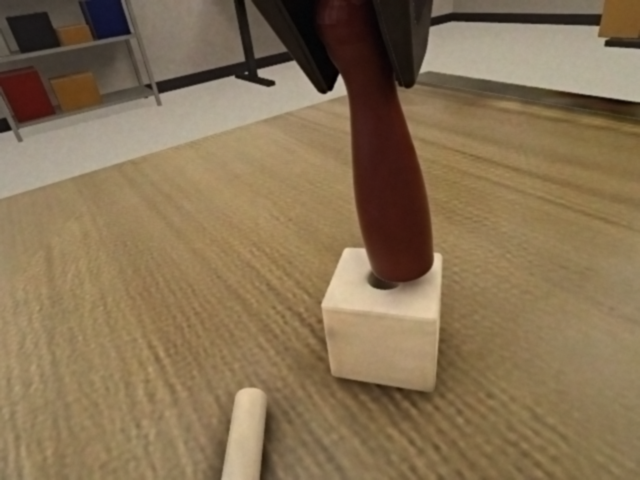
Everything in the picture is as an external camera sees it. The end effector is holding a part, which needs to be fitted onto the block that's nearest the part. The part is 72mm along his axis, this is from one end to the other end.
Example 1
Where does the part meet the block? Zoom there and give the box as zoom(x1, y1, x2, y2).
zoom(220, 0, 580, 360)
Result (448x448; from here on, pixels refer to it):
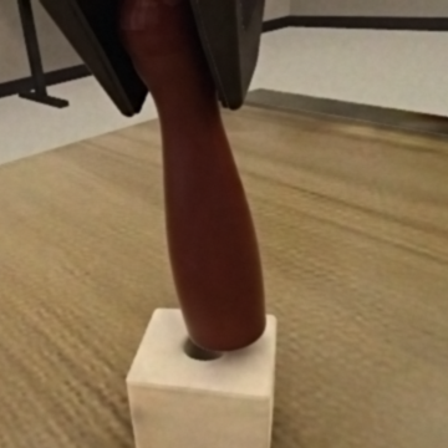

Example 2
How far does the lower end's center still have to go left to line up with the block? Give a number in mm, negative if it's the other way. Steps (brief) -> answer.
Lower end at (226, 328), block at (204, 344)
Gap along the axis ≈ 3.0 mm
Pushed straight on, it lands at (226, 339)
Its miss has a component of 22.0 px right
Scale that way ≈ 4.49 px/mm
Offset = 22.0 / 4.49 = 4.9 mm
Answer: +4.9

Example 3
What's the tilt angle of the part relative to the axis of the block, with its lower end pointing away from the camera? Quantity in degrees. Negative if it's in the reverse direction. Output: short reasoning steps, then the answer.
If it were straight, the part would be seen about 54° from end-on
It's seen about 53° from end-on
Its upper end leans 54 - 53 = 1° toward the camera, so its lower end points away from the camera
Answer: +1

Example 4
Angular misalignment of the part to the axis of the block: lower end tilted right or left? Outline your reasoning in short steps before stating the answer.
Lower end at (226, 328)
50 mm back along its center line: (192, 102)
If it were straight, that would be at (222, 96)
The difference has a component of 30.1 px left
At about 5.8 px/mm, that's 30.1 / 5.8 = 5.2 mm
Its upper end leans asin(5.2 / 50) = 6° that way, so its lower end points right
Answer: Right

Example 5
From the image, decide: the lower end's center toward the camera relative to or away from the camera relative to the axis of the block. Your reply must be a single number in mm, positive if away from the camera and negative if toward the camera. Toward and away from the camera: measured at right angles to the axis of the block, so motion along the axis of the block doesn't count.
+1.9

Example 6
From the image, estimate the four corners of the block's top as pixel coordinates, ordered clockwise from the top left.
(154, 305), (277, 312), (270, 396), (123, 381)

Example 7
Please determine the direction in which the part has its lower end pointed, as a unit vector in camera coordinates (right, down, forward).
[0.22, 0.82, 0.53]

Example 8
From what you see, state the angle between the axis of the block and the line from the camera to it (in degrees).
52°
